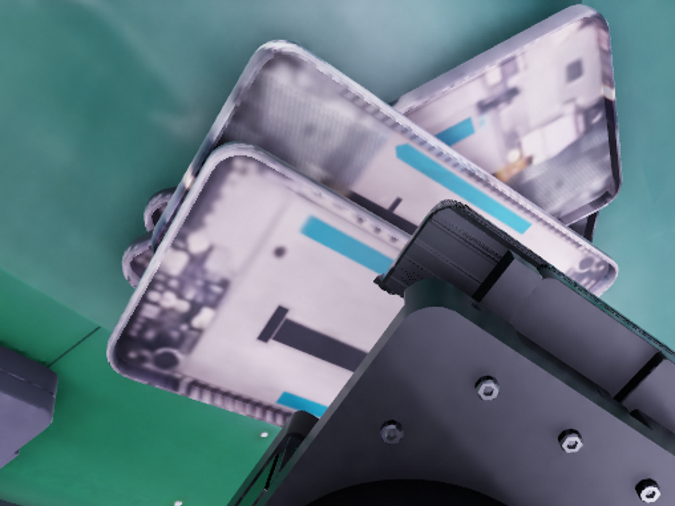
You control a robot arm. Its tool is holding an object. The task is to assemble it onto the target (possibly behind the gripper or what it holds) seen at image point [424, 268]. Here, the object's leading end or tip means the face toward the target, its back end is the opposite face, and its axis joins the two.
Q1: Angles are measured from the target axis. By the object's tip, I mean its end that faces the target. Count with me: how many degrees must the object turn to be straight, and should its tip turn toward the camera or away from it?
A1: 10 degrees, toward the camera.
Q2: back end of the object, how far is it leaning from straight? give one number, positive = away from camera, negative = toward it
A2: -10°
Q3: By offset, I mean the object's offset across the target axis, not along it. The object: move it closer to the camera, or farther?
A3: Closer
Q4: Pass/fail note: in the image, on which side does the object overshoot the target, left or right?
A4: Left
